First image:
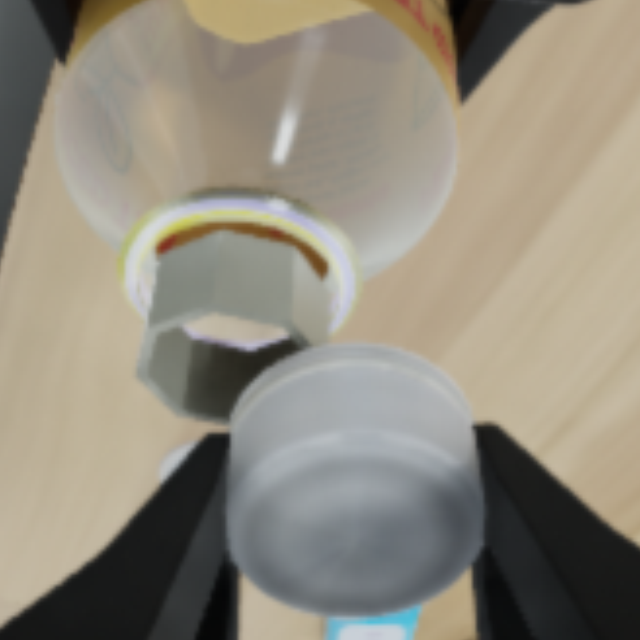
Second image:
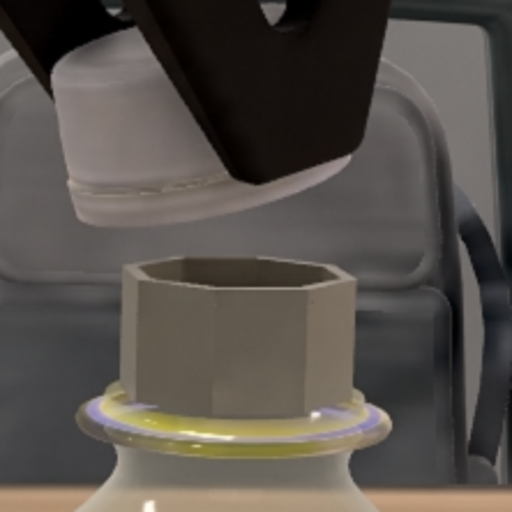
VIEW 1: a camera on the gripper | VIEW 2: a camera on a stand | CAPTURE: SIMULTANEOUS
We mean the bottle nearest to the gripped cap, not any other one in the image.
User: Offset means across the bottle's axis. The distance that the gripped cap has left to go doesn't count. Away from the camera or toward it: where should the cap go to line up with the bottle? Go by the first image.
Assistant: Toward it

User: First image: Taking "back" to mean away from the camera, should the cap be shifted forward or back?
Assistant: forward

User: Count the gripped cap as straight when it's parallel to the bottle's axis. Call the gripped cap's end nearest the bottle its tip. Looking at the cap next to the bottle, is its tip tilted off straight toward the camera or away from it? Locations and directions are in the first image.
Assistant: Its tip is tilted off away from the camera.

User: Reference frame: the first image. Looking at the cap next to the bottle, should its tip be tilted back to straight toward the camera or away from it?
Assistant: Its tip should be tilted back toward the camera.
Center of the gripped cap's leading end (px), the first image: [352, 445]
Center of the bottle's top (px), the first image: [230, 371]
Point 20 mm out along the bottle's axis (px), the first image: [216, 513]
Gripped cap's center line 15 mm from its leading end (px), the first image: [355, 533]
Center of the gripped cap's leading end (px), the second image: [214, 183]
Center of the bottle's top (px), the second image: [238, 272]
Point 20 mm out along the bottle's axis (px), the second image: [244, 74]
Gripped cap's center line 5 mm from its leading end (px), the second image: [203, 137]
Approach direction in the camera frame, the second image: [-0.04, 0.99, 0.15]
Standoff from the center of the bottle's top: 7.2 mm
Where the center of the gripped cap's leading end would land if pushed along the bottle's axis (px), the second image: [212, 250]
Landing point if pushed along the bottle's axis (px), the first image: [352, 398]

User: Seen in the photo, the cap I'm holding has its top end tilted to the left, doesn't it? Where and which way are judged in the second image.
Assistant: Yes

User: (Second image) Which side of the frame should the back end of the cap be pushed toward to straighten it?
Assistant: Right
